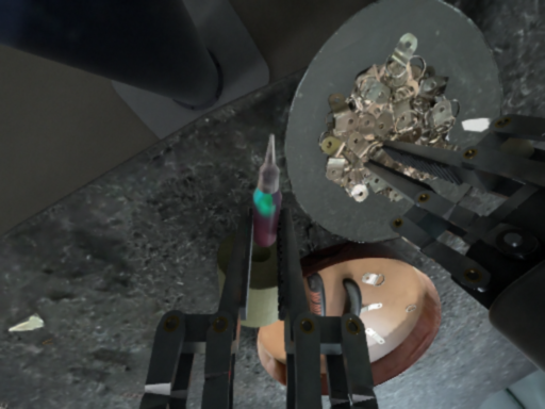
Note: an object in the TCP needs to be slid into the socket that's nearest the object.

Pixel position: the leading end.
[264, 238]

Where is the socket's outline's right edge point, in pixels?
[271, 253]

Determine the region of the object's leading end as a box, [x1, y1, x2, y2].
[252, 229, 275, 247]

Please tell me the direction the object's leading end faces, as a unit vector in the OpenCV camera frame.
[-0.07, 0.70, 0.71]

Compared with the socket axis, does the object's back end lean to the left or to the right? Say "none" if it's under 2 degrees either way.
none

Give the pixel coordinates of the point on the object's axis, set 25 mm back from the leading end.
[265, 216]

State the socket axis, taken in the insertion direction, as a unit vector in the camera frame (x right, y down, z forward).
[-0.08, 0.84, 0.54]

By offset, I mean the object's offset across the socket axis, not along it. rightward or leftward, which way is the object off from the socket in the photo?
rightward

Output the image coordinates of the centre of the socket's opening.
[258, 253]

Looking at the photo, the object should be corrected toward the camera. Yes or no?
No

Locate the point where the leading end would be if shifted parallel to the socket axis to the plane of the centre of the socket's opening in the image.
[262, 255]

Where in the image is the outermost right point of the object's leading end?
[275, 238]

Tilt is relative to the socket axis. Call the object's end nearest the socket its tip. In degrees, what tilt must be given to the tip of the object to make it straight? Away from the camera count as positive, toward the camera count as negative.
-13°
